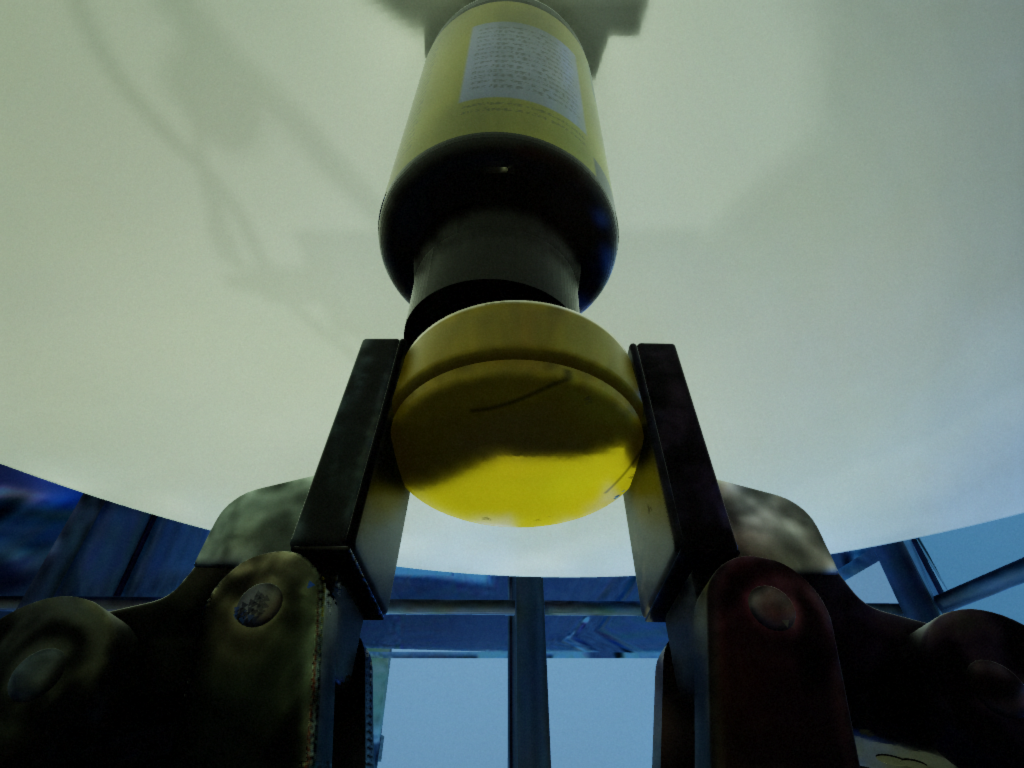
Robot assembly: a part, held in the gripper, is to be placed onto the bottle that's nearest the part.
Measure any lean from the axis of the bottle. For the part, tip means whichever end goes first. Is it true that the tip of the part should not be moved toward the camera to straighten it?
No
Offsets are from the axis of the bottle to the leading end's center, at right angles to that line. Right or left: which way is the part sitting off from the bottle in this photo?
right
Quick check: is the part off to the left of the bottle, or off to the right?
It's off to the right.
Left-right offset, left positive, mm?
-4.3 mm
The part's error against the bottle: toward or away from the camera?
Away
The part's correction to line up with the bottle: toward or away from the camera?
Toward
